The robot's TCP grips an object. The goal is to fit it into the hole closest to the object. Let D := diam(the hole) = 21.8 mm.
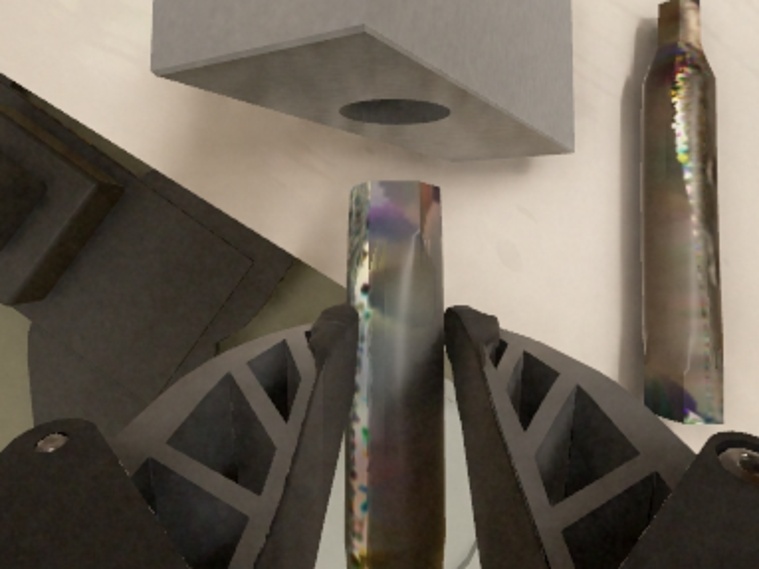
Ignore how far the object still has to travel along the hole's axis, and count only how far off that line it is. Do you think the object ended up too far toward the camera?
No
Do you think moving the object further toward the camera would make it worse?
No
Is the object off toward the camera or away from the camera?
away from the camera
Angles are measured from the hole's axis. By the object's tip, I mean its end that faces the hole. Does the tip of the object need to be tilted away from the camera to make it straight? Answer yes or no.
no
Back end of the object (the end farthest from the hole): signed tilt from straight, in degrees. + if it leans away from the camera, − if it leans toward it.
-2.7°
